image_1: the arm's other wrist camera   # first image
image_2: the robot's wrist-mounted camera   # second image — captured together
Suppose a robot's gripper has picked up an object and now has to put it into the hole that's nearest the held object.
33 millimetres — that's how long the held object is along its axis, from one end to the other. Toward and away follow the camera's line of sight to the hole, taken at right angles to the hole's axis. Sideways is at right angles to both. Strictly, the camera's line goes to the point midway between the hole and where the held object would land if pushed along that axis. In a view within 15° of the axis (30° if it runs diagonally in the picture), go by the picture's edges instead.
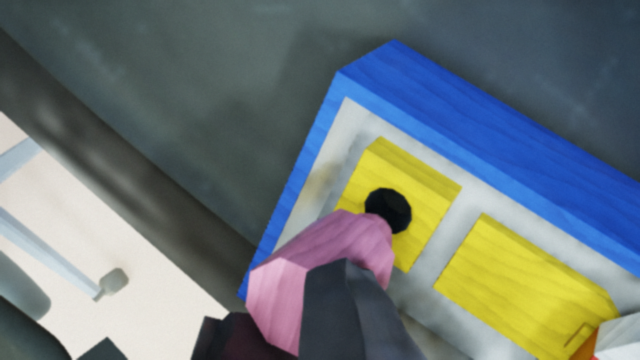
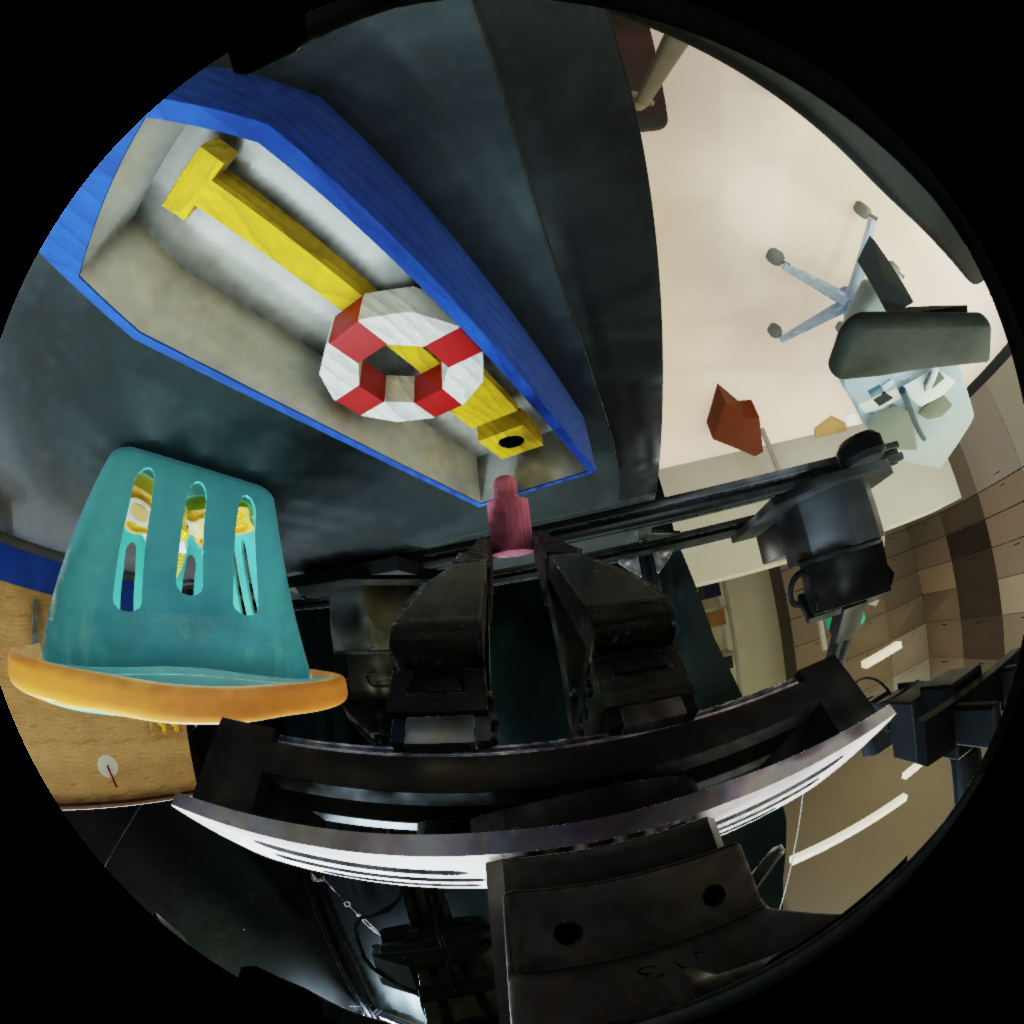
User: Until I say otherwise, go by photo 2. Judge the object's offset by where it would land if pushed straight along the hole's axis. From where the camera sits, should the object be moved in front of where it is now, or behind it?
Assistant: in front

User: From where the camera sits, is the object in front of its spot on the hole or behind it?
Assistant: behind

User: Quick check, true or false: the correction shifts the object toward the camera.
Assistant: True

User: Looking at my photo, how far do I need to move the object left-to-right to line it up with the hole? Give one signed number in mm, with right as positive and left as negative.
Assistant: +5.2 mm

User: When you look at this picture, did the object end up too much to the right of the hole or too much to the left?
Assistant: left

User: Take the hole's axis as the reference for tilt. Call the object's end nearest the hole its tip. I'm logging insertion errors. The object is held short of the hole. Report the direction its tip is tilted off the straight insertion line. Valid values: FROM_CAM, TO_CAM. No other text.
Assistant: TO_CAM
